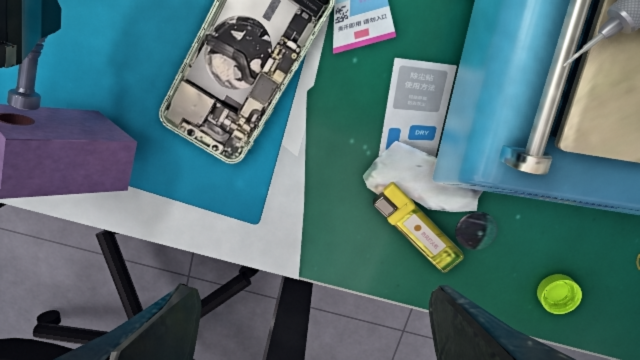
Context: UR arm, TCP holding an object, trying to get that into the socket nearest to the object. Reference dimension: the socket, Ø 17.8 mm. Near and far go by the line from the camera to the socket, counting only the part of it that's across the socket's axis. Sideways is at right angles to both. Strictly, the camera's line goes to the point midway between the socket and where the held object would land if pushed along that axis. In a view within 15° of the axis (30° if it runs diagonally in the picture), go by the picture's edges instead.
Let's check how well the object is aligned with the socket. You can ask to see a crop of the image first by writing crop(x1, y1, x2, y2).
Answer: crop(0, 50, 100, 150)
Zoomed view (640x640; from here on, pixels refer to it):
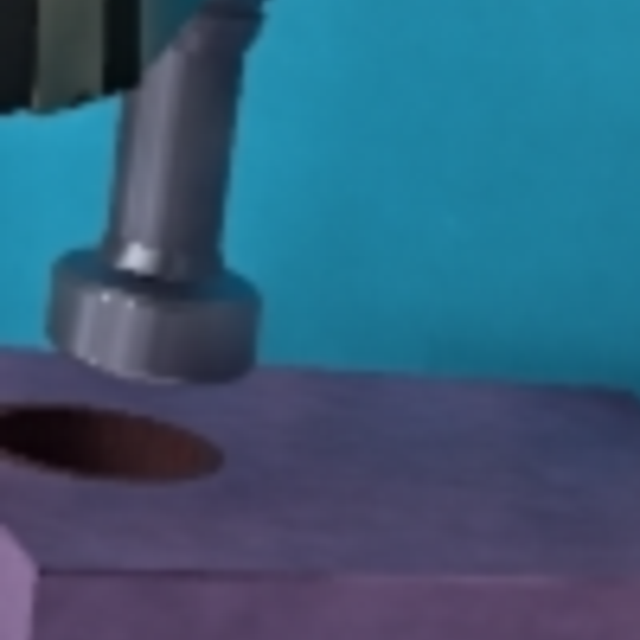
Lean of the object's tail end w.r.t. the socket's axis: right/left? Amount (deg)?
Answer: 0 deg
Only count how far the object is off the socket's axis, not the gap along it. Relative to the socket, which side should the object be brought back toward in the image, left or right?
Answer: Left
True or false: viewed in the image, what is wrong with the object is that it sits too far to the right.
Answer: True
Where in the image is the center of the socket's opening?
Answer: [93, 442]
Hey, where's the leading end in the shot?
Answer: [150, 357]
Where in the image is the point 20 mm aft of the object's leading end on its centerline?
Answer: [173, 155]
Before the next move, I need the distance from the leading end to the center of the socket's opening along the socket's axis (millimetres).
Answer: 9.4
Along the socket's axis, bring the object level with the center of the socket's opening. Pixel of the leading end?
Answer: [140, 448]
